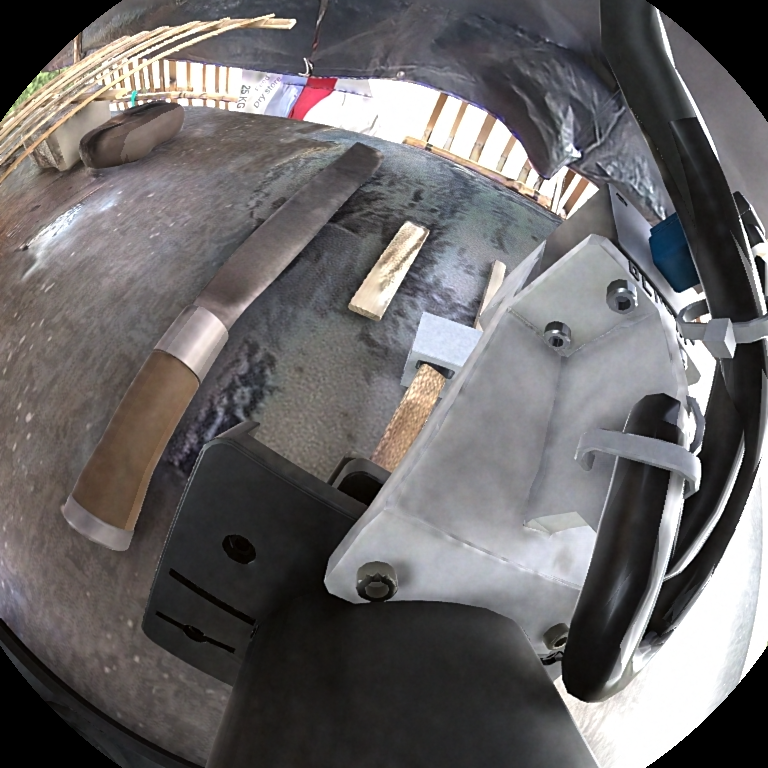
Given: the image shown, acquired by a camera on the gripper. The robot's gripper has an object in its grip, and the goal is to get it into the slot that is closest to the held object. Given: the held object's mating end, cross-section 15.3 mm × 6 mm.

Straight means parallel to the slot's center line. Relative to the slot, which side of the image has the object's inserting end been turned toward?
Right
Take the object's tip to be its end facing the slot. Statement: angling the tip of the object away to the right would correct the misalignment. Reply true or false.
false
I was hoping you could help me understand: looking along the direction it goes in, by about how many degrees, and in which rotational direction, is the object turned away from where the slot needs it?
19° clockwise
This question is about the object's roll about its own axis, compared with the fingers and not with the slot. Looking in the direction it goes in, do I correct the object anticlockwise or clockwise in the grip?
anticlockwise
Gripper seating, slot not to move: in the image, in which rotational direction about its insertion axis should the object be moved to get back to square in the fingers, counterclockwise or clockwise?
Counterclockwise
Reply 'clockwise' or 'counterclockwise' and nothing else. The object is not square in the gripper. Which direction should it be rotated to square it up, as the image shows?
counterclockwise
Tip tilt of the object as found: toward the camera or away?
As found, the tip is tilted 7° toward the camera.
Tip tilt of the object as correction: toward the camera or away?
As correction, the tip should be tilted 7° away from the camera.
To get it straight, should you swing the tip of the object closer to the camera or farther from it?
farther
